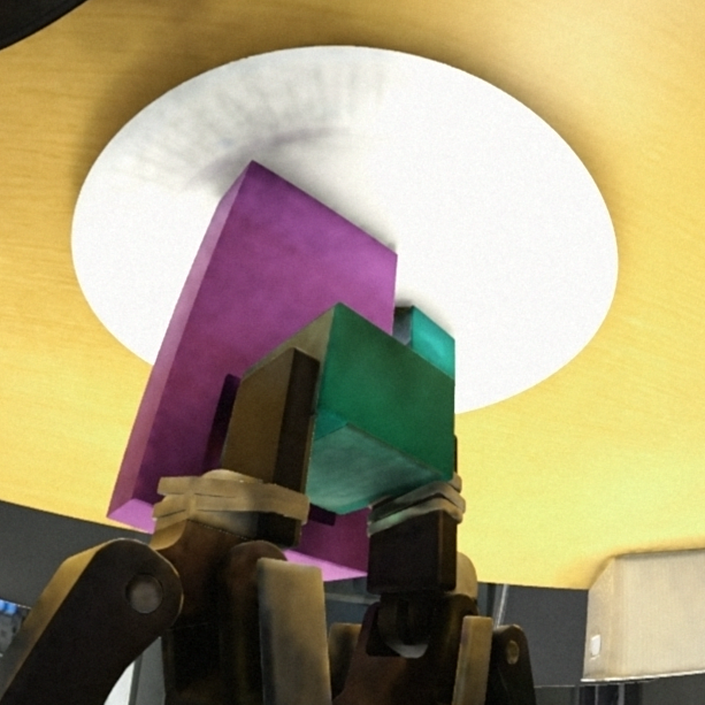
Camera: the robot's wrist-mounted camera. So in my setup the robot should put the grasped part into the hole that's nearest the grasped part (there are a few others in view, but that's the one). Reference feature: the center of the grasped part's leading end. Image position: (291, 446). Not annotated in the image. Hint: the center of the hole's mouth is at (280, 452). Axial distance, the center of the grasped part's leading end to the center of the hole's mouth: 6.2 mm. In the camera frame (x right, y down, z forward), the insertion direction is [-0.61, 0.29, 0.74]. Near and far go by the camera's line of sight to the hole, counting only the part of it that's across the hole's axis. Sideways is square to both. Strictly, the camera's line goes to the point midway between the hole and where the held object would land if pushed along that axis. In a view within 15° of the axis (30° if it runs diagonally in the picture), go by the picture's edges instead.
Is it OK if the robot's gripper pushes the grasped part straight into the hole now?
Not yet. Swing the grasped part's rear end 3 degrees nearer to the camera, pivoting on its leading end. Then push it straight in.
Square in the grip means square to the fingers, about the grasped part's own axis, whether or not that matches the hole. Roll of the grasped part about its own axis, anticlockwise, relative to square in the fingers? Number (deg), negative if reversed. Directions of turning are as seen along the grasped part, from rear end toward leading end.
-3
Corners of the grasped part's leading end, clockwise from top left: (241, 370), (352, 428), (340, 518), (216, 467)
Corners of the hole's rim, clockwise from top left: (225, 371), (347, 429), (334, 530), (197, 481)
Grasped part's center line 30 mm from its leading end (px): (370, 407)
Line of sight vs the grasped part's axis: 40 degrees
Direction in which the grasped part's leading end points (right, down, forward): [-0.64, 0.30, 0.71]
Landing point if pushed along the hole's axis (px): (279, 452)
